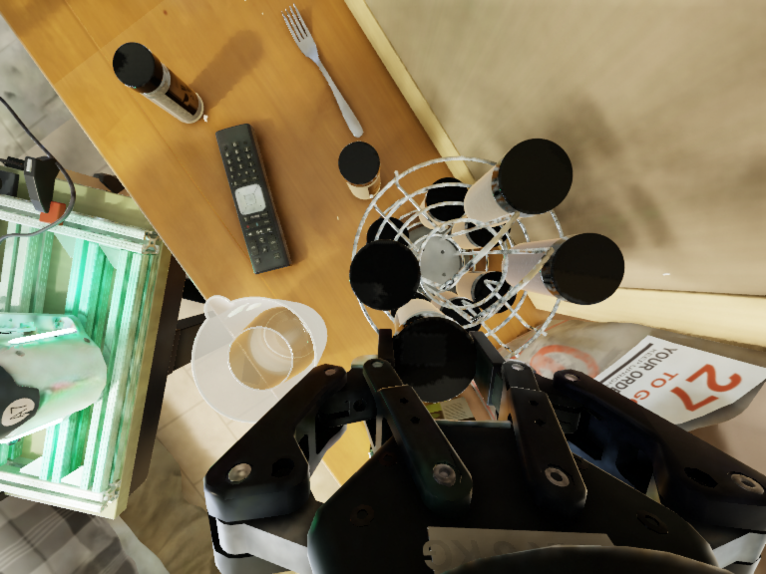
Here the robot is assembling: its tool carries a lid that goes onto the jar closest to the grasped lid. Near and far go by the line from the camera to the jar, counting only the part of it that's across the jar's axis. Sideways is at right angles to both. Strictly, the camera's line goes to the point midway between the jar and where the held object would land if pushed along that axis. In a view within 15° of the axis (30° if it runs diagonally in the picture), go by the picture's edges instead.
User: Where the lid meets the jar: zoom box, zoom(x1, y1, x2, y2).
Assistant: zoom(350, 280, 500, 430)
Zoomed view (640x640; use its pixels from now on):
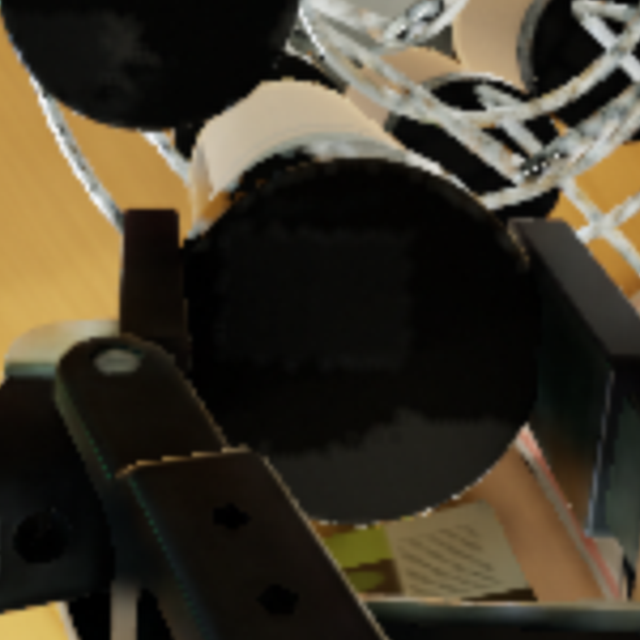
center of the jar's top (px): [333, 262]
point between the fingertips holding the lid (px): [335, 279]
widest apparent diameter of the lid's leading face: 352 px
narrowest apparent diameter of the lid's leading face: 341 px
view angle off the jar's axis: 17°
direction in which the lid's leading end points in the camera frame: [0.02, -0.08, 1.00]
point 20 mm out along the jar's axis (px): [352, 299]
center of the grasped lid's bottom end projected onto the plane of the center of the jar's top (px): [305, 234]
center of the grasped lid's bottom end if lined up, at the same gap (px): [377, 348]
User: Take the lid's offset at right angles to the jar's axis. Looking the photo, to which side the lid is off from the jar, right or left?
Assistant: Left
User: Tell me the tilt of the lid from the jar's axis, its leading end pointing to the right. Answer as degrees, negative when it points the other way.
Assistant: 0
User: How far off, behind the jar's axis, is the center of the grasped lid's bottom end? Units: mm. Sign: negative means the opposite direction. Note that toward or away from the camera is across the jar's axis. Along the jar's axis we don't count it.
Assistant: -6.1
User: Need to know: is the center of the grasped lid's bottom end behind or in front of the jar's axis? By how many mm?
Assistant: in front, 6.1 mm
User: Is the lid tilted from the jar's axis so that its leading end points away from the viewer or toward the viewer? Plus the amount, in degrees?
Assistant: 0°
